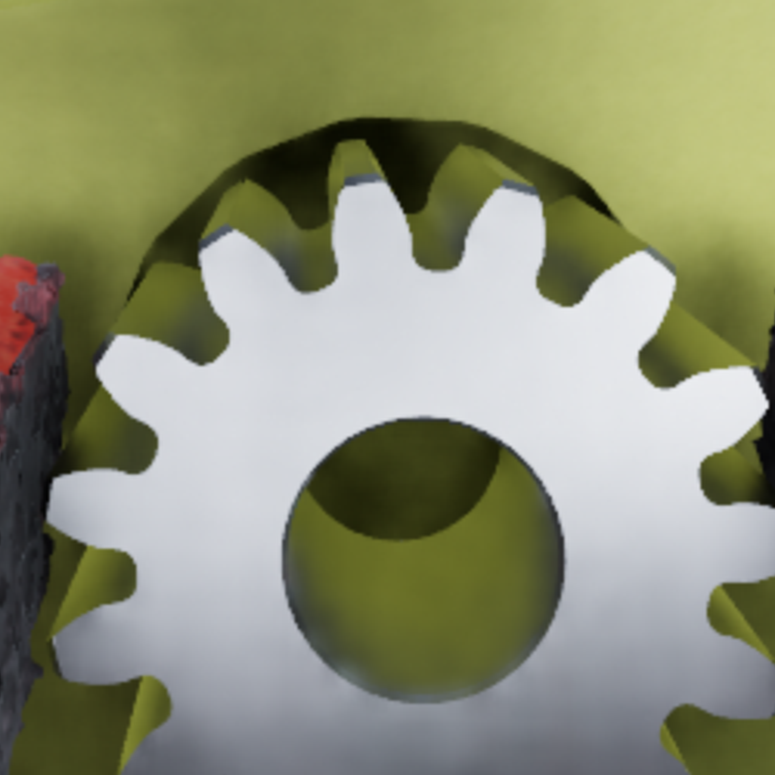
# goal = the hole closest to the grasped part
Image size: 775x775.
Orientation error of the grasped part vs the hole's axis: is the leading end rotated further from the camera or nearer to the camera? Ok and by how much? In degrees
11° further
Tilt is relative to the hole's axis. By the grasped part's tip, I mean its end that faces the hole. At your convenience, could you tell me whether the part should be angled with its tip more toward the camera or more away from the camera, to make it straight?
Toward
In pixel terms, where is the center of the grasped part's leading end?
(396, 433)
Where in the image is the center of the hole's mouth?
(394, 394)
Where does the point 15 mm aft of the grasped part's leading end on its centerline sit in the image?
(410, 499)
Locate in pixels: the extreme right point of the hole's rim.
(676, 335)
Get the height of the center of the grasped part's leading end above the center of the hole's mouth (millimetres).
5
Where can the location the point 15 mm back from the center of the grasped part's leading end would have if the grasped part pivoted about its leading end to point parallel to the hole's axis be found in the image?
(419, 545)
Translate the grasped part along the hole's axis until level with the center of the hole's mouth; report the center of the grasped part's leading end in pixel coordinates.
(390, 401)
